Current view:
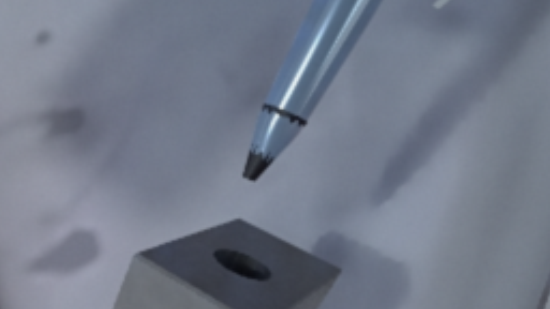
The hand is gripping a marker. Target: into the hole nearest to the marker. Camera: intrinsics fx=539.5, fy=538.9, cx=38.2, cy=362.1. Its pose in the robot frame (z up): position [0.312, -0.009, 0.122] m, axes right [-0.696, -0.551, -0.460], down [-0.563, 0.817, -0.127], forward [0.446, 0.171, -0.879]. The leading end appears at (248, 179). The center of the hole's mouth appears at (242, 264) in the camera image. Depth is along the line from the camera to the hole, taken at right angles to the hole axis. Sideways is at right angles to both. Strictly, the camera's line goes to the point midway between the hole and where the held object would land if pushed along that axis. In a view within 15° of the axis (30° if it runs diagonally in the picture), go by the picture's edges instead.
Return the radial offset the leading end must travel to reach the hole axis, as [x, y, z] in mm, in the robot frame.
[-7.0, 2.5, 4.2]
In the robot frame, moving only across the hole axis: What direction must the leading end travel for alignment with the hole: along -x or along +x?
-x
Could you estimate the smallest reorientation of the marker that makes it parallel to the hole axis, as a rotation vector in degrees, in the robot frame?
[-11, 0, -1]
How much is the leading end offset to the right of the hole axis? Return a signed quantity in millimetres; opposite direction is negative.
-5.2
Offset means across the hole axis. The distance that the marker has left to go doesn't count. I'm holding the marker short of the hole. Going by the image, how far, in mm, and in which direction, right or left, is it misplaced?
5.2 mm, left
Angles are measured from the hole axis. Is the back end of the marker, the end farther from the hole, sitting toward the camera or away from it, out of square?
Away from it
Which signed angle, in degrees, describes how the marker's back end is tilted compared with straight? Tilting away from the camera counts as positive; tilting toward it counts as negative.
+11°
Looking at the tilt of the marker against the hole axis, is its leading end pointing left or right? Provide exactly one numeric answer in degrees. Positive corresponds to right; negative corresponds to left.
-3
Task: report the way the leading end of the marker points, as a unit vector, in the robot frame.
[-0.01, 0.94, -0.33]
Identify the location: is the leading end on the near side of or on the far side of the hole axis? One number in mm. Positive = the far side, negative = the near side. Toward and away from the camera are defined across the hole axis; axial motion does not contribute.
6.8
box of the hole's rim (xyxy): [213, 249, 271, 280]
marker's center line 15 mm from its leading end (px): (302, 81)
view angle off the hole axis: 70°
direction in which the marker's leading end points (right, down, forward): [-0.36, 0.82, 0.45]
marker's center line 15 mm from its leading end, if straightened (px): (297, 78)
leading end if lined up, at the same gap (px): (276, 201)
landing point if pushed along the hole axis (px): (219, 239)
